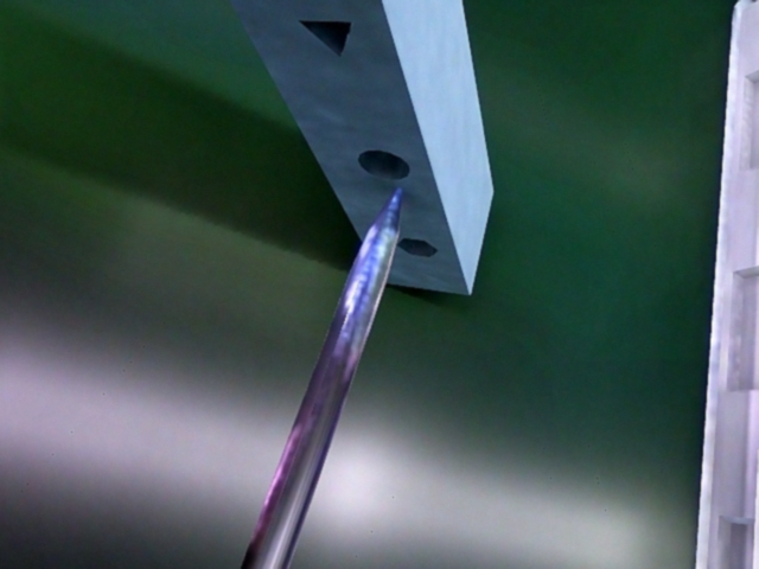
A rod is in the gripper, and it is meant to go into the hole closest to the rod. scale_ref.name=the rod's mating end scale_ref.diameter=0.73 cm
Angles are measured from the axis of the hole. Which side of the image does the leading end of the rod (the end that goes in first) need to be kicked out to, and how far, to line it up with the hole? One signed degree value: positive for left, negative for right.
4°
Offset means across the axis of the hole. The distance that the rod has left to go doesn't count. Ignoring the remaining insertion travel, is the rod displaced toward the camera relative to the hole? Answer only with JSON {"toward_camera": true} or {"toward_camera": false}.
{"toward_camera": false}
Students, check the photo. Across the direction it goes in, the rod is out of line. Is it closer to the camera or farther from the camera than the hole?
Farther
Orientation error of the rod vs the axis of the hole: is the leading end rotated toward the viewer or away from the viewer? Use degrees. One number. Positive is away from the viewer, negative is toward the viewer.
7
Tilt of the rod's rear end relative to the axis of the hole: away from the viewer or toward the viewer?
toward
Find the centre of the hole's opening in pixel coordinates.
(384, 165)
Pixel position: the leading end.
(398, 190)
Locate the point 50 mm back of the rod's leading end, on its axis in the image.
(332, 375)
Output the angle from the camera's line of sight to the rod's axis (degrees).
56°
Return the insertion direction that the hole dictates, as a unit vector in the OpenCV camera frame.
[0.24, -0.91, 0.35]
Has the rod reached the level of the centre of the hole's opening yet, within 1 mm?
yes
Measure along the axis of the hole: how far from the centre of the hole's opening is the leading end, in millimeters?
0.5 mm
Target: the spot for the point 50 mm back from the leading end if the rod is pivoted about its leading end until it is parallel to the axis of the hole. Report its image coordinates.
(345, 386)
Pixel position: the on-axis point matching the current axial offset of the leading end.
(383, 167)
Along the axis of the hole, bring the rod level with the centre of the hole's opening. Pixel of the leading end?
(399, 188)
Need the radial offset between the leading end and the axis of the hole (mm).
10.1 mm
